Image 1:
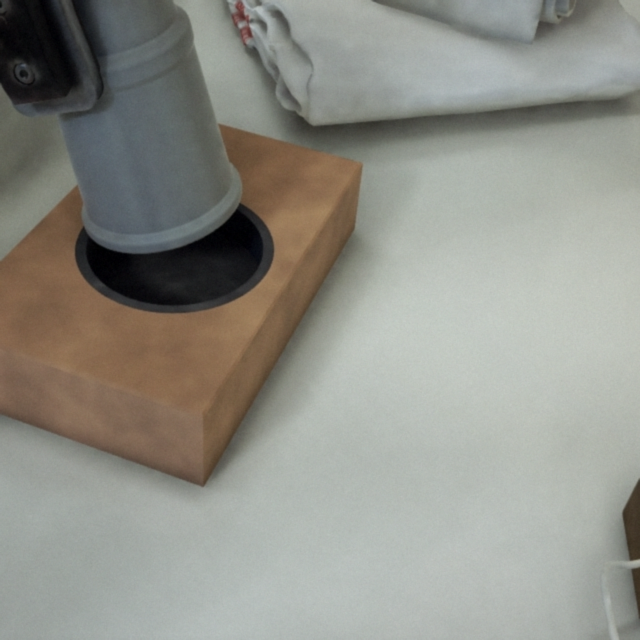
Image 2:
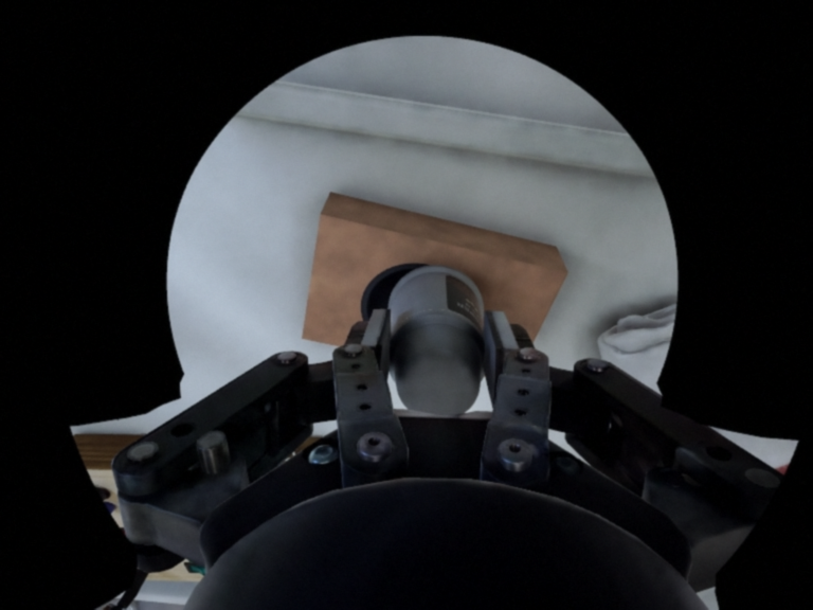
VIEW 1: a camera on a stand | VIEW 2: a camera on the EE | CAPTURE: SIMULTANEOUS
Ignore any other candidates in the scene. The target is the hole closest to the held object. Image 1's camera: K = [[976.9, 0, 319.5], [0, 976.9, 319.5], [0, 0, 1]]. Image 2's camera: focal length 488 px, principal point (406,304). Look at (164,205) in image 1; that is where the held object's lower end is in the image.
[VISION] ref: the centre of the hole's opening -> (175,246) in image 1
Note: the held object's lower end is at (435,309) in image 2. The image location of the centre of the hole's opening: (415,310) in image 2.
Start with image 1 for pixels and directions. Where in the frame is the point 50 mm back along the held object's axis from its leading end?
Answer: (112,39)
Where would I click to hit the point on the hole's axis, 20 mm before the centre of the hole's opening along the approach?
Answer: (174,186)
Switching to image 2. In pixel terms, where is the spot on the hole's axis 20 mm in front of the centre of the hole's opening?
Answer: (414,335)
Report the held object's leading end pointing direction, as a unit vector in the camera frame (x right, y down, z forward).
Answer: [0.04, -0.37, 0.93]
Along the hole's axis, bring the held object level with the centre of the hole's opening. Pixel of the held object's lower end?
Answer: (435,302)
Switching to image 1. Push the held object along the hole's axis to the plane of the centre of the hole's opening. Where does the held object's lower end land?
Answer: (164,222)
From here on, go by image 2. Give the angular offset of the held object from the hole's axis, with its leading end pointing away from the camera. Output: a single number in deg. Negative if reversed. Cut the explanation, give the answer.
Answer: 13
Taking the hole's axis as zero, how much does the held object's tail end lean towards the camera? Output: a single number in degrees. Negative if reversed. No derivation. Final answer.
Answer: 13
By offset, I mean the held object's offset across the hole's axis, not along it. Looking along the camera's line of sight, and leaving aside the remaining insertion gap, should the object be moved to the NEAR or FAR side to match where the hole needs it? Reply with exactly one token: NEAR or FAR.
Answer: FAR
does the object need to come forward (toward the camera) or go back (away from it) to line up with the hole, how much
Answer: back, 5.4 mm
